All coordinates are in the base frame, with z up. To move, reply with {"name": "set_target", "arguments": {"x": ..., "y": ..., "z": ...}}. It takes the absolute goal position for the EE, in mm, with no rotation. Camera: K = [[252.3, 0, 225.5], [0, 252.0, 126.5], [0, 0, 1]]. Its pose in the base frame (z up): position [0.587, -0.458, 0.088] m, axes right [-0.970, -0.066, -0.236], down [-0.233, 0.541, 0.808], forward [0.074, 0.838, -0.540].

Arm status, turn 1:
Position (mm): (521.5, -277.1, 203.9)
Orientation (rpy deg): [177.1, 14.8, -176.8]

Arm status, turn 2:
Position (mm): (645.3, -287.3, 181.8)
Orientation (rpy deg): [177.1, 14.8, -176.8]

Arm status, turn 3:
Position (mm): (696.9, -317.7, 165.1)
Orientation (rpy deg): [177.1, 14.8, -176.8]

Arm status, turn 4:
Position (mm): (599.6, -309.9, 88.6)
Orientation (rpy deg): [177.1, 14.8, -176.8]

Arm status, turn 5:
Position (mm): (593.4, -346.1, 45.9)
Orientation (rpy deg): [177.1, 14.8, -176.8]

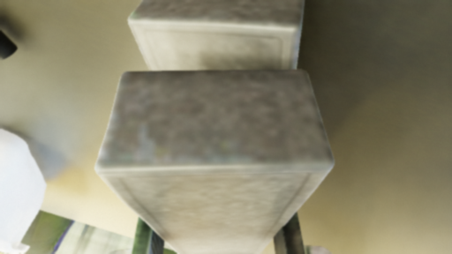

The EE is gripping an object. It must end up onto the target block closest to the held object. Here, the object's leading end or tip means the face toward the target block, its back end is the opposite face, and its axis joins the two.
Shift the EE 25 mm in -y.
{"name": "set_target", "arguments": {"x": 593.4, "y": -371.1, "z": 45.9}}
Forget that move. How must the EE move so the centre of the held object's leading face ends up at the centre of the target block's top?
{"name": "set_target", "arguments": {"x": 591.3, "y": -353.2, "z": 36.0}}
